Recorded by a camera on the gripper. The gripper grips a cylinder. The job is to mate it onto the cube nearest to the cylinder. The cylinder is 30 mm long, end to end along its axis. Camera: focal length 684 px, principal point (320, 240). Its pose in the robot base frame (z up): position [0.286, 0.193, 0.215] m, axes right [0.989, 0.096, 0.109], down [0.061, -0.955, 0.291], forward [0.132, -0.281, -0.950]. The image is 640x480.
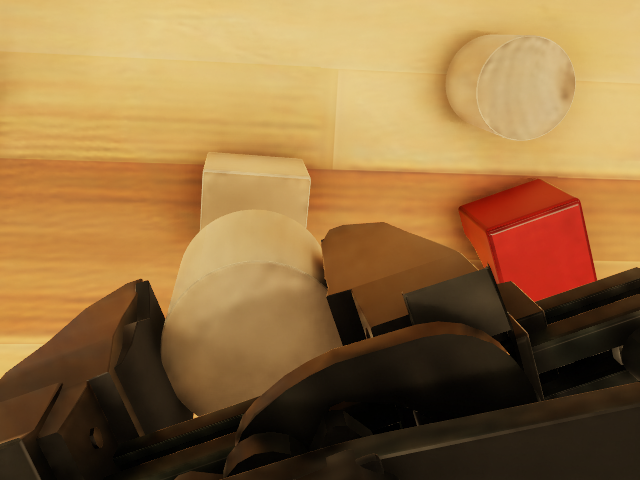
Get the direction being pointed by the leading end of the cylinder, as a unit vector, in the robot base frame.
[0.00, 0.01, -1.00]
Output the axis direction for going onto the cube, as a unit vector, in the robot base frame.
[0.00, 0.00, -1.00]
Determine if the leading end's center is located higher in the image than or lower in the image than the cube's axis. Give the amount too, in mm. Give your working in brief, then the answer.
Leading end at (254, 281), cube at (253, 225)
Gap along the axis ≈ 60.7 mm
Pushed straight on, it lands at (250, 205)
Its miss has a component of 20.1 px up in the image
Scale that way ≈ 3.46 px/mm
Offset = 20.1 / 3.46 = 5.8 mm
=> 5.8 mm higher
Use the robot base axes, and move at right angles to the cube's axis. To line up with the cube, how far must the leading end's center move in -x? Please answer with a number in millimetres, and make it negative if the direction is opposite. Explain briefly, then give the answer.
Move right ≈ 0.7 mm, along [1.00, 0.10, 0.00]
Move down in the image ≈ 5.8 mm, along [0.10, -1.00, 0.00]
x: 0.7 × 1.0 + 5.8 × 0.1 = 1.3 mm
=> -1.3
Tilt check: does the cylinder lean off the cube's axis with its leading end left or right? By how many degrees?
0°
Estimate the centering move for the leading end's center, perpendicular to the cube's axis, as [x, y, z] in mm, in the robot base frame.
[1.3, -5.7, 0.0]
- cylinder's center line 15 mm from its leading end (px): (255, 312)
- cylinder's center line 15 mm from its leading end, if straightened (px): (256, 311)
